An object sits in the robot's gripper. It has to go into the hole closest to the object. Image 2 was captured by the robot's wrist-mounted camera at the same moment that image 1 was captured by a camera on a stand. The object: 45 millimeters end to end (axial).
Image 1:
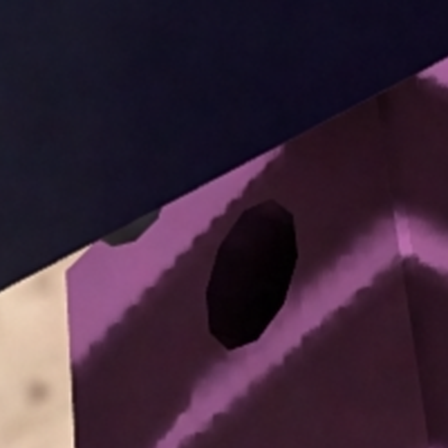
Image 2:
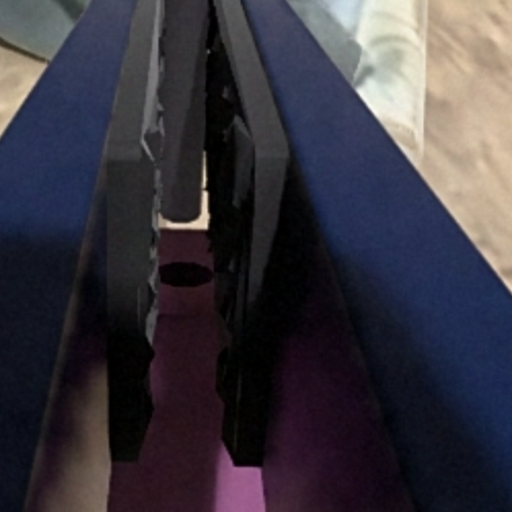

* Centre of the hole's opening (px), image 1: x=250, y=274
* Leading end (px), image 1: x=132, y=198
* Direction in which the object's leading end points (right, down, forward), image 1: [0.82, 0.38, 0.42]
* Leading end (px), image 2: x=180, y=212
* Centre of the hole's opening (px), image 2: x=183, y=274
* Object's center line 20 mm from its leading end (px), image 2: x=184, y=77
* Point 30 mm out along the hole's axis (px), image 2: x=185, y=71
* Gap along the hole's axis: 11 mm
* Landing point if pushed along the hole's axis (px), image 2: x=179, y=285
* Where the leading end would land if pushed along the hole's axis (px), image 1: x=291, y=247

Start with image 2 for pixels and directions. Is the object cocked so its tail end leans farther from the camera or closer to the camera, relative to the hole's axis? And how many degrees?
13° closer

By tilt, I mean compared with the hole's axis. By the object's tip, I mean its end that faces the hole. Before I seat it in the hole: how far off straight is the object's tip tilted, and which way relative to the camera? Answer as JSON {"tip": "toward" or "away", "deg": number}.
{"tip": "away", "deg": 13}

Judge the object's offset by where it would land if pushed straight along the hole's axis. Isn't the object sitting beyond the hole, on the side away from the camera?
No

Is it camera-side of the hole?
Yes.

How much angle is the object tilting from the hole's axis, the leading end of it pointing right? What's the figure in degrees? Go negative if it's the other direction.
-1

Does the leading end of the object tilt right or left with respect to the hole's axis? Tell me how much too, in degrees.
1° left

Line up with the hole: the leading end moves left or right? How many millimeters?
0 mm

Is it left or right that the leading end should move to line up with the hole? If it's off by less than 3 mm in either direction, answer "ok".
ok
